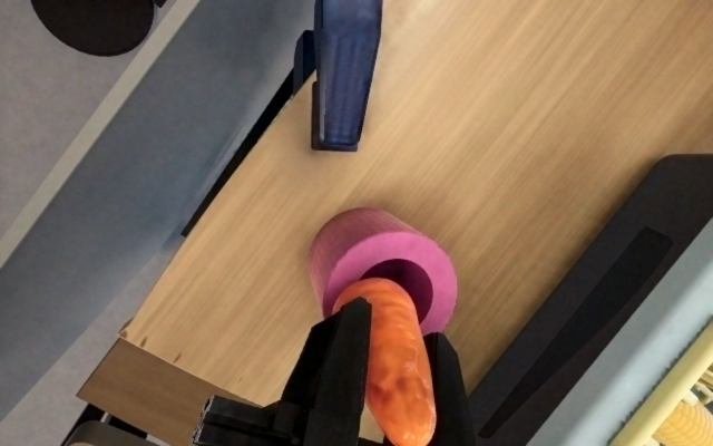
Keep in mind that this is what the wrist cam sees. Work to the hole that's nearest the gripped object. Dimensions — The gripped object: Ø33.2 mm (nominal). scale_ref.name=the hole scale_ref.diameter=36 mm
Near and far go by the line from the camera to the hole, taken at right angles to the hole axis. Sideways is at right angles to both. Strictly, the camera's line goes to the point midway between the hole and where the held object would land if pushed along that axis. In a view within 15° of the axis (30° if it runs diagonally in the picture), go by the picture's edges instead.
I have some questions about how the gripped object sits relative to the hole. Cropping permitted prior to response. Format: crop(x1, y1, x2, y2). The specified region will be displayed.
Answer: crop(190, 186, 450, 446)
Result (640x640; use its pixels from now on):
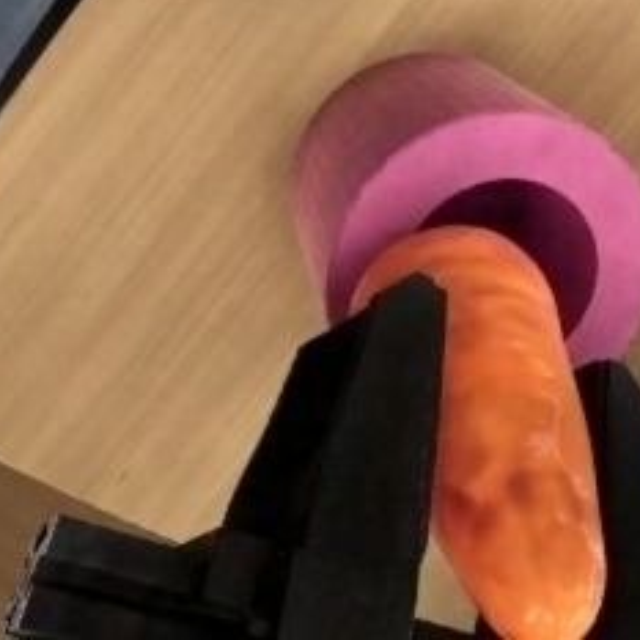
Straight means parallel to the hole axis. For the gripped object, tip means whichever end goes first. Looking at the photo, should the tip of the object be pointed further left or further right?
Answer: It should be pointed further left.
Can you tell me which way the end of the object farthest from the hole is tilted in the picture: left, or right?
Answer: Left
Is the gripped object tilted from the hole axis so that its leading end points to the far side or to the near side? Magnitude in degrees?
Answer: Near side, 6.0°
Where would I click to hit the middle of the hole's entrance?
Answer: (499, 279)
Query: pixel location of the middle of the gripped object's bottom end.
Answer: (444, 304)
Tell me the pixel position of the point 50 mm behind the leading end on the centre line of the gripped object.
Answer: (534, 566)
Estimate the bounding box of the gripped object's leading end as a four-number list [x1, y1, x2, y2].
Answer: [348, 221, 536, 380]
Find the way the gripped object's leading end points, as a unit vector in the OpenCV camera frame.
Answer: [-0.17, -0.38, 0.91]
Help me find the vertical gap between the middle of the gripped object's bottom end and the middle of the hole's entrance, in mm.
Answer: 2.6 mm
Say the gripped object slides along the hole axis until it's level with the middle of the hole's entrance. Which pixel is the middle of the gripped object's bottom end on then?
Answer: (440, 297)
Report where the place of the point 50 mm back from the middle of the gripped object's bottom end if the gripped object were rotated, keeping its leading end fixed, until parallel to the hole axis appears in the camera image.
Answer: (567, 503)
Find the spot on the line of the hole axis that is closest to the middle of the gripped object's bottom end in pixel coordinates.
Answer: (505, 286)
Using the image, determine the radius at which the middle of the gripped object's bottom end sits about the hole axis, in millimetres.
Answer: 10.7 mm
